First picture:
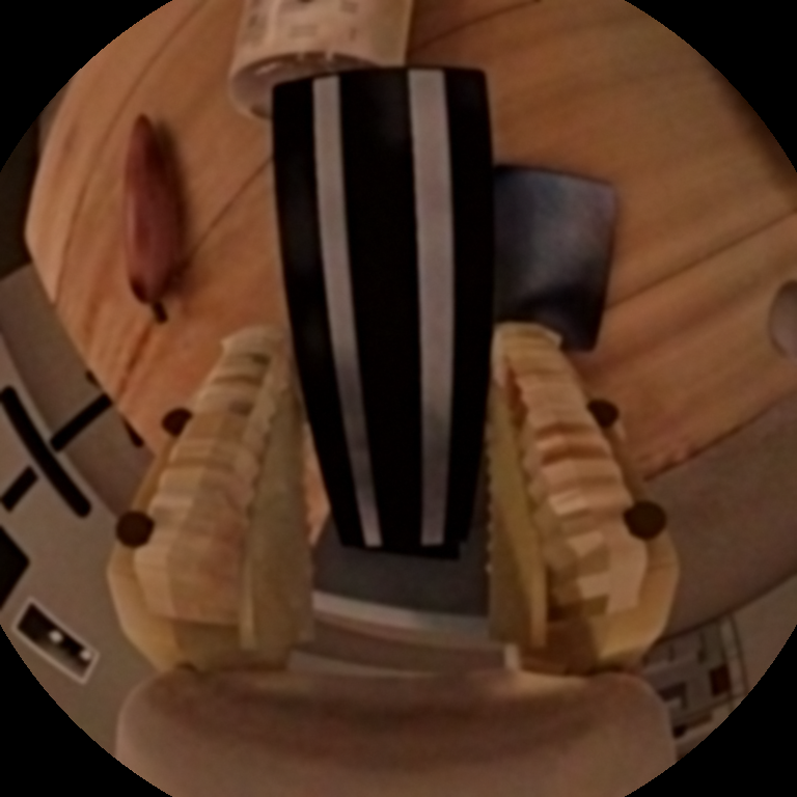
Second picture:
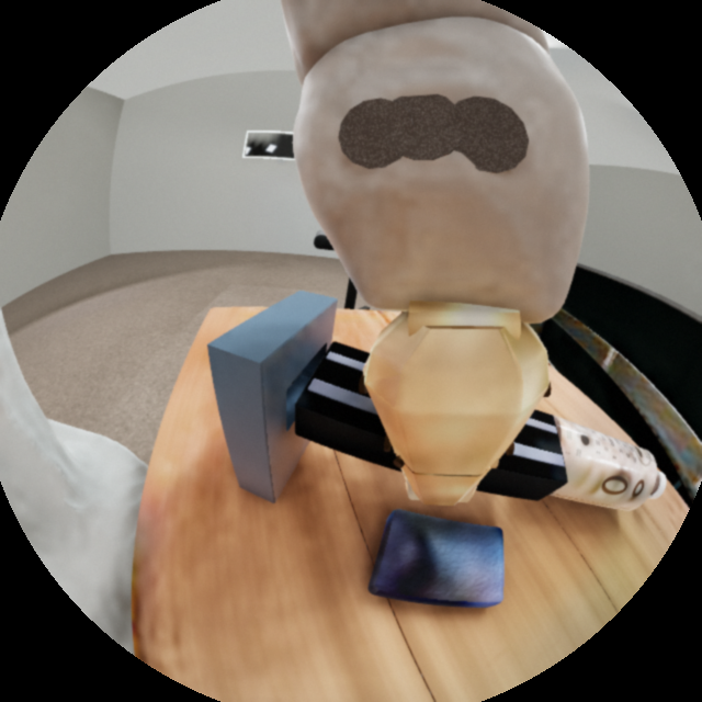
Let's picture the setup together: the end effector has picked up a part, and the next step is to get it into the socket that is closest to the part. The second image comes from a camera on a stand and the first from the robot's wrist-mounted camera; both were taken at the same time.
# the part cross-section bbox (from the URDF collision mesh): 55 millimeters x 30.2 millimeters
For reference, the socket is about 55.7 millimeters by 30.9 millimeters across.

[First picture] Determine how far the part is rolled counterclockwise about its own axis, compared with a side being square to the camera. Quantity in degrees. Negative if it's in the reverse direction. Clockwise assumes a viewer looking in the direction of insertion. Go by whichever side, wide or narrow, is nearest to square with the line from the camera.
-2

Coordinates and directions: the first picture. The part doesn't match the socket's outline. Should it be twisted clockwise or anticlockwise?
clockwise

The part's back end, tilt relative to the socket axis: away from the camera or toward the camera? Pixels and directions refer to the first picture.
away

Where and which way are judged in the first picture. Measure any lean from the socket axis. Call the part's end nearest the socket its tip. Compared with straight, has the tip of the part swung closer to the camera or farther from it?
closer
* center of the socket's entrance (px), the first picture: [404, 526]
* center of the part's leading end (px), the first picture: [403, 522]
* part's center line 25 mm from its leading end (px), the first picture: [401, 483]
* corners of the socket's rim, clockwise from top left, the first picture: [356, 494], [465, 506], [461, 561], [337, 544]
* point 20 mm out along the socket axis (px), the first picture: [402, 500]
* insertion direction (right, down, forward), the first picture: [0.04, 0.84, 0.53]
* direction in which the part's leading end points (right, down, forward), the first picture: [0.05, 0.88, 0.47]
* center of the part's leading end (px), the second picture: [313, 385]
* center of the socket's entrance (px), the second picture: [308, 383]
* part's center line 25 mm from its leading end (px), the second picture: [354, 400]
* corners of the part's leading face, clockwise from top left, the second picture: [333, 339], [327, 372], [293, 435], [293, 404]
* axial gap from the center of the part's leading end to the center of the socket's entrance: 3.7 mm
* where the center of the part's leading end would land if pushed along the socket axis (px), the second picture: [308, 383]
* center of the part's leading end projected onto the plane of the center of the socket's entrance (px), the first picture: [404, 526]

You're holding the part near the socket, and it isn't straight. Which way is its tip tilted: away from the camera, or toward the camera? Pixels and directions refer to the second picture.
toward
